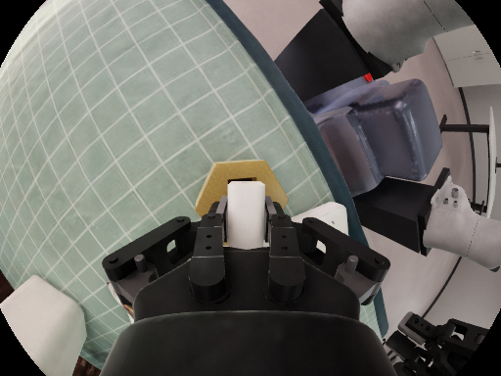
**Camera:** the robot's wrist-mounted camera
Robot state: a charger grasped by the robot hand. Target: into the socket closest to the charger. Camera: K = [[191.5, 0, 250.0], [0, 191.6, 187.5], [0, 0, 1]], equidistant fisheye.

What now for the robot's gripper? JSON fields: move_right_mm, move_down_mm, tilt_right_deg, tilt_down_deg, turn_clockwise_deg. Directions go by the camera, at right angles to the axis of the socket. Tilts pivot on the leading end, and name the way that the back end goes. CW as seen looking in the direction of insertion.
{"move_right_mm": -0.1, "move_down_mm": -0.3, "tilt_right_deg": 12, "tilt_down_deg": 5, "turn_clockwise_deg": -4}

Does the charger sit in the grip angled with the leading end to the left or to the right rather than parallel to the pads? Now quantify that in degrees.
0°
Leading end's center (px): (246, 207)
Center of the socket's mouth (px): (244, 204)
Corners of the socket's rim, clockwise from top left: (227, 179), (256, 177), (259, 227), (231, 231)
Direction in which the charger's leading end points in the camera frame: [-0.02, -0.09, 1.00]
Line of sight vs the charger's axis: 11°

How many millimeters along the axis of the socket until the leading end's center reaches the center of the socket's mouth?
Hard to tell at this size: roughly 7 to 26 mm. A closer look would settle it.
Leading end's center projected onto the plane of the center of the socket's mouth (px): (244, 205)
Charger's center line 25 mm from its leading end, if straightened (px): (252, 215)
